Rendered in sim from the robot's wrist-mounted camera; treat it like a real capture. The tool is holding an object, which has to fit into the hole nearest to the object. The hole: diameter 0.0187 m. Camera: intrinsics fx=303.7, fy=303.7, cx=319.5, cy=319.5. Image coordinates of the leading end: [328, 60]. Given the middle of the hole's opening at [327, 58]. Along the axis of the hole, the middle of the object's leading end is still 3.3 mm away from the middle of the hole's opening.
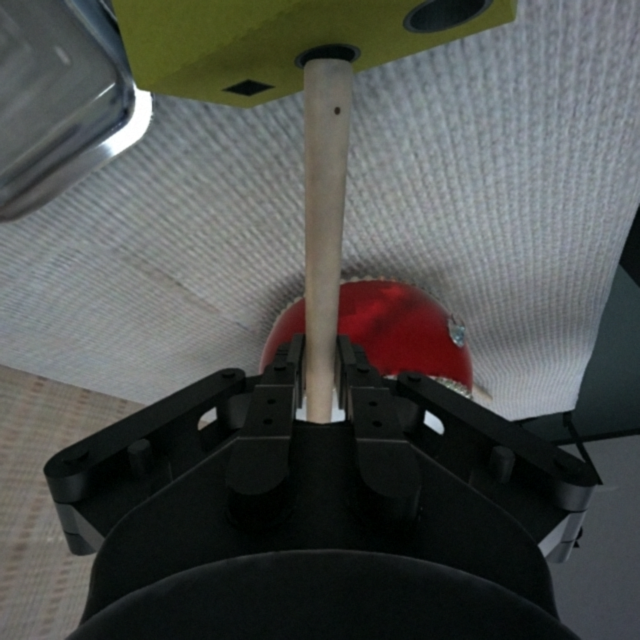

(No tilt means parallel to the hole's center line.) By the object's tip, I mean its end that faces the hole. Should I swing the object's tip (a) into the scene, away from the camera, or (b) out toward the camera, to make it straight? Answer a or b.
a
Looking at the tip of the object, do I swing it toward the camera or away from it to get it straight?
Away
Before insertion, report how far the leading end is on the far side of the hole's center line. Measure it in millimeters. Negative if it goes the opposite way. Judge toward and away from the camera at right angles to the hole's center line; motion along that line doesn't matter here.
-9.1
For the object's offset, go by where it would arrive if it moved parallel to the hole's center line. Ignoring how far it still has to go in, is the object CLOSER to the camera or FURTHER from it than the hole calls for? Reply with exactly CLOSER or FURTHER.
CLOSER
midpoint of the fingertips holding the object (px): [320, 356]
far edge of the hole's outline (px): [328, 68]
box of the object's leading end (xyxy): [305, 56, 352, 64]
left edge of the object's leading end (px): [304, 60]
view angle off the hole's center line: 73°
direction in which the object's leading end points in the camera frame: [0.02, -0.83, -0.55]
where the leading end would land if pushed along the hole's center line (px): [327, 47]
